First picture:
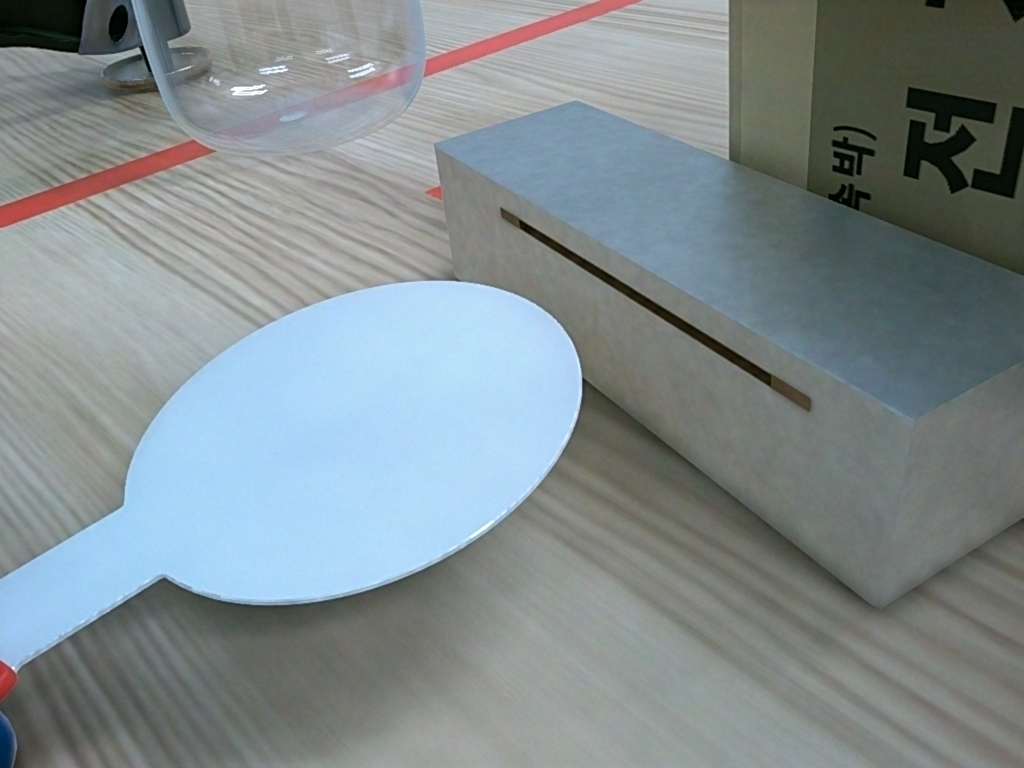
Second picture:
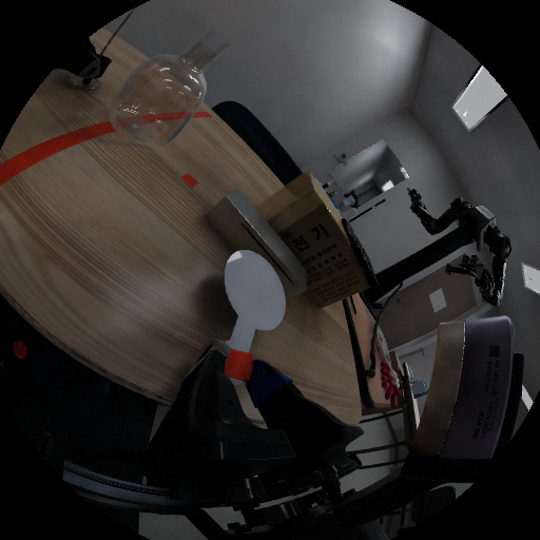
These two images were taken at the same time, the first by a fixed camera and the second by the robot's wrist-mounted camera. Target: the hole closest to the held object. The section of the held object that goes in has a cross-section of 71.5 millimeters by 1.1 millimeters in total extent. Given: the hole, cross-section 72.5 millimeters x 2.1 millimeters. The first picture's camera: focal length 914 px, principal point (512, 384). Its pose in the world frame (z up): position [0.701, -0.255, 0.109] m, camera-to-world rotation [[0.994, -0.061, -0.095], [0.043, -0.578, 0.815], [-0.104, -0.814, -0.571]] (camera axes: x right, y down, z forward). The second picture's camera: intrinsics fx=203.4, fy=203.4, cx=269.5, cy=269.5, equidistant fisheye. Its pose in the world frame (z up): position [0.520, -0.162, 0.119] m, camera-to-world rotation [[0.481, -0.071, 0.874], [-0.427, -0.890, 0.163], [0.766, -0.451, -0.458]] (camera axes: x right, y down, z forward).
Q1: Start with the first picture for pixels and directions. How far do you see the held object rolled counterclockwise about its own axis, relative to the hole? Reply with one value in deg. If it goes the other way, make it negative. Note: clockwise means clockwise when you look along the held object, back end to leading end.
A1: 0
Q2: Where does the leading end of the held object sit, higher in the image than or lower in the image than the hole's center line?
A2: Higher
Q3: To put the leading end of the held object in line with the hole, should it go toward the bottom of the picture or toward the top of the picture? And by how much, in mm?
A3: 3.4 mm down
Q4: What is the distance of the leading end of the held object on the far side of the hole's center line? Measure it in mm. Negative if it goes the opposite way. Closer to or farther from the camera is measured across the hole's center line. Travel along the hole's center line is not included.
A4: -0.5
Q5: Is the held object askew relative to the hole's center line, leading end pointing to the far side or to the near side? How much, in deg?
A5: 1° to the far side
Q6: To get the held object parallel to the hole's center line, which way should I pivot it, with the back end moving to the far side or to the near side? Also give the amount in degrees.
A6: 1° to the far side
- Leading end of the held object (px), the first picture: (532, 304)
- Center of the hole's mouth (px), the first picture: (624, 289)
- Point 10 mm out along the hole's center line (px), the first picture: (577, 308)
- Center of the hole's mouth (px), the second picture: (269, 255)
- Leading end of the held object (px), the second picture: (267, 261)
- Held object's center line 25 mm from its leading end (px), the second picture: (261, 279)
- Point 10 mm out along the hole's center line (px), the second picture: (267, 260)
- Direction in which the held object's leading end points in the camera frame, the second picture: [0.20, -0.66, 0.73]
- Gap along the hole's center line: 17.8 mm
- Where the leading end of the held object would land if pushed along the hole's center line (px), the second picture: (270, 252)
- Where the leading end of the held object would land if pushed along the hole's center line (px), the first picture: (618, 270)
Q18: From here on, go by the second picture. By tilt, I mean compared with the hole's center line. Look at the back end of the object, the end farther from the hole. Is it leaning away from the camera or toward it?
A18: Away
